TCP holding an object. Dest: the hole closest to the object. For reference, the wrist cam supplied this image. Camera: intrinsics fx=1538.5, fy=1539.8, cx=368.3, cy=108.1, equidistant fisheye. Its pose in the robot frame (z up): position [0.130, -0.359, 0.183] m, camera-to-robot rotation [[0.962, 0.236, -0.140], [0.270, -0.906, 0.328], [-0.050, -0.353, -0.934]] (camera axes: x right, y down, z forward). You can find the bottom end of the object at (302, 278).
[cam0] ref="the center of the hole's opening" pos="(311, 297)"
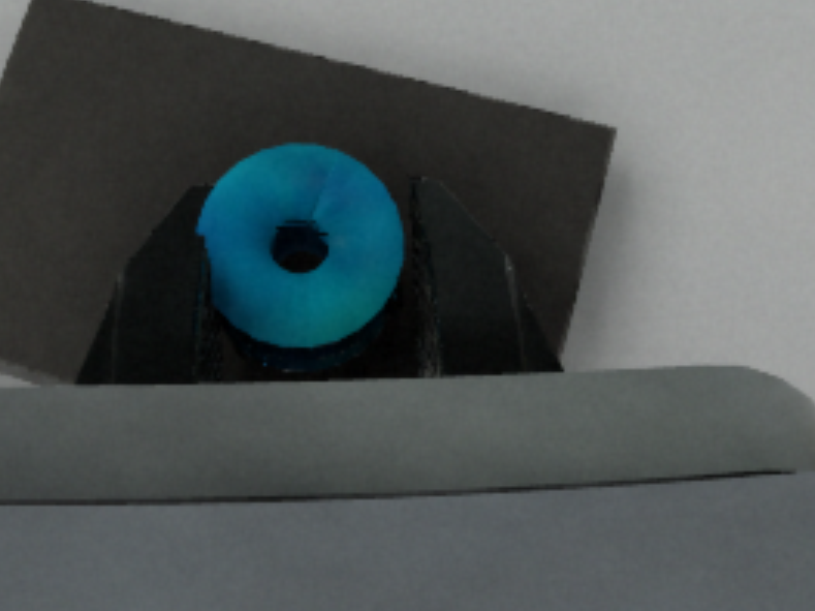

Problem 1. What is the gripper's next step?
Tilt the object's upper end 4° left and 2° up in the image, pivoting on its lower end. Then guide it straight in.
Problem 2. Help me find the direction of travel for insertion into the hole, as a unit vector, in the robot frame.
[0.00, 0.00, -1.00]
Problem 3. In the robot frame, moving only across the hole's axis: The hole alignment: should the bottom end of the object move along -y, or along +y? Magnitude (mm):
+y, 0.1 mm
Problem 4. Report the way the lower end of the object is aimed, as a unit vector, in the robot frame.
[-0.08, 0.02, -1.00]
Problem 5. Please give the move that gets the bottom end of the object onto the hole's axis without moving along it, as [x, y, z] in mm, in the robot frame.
[0.1, 0.1, 0.0]
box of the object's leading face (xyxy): [208, 187, 396, 371]
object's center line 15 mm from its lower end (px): (299, 246)
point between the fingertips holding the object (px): (300, 194)
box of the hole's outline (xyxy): [218, 208, 403, 388]
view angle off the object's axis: 12°
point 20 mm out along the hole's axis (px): (294, 250)
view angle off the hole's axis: 15°
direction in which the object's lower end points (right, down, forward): [-0.02, 0.31, 0.95]
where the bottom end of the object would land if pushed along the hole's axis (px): (309, 298)
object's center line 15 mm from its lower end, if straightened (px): (288, 240)
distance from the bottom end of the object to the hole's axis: 0.2 mm
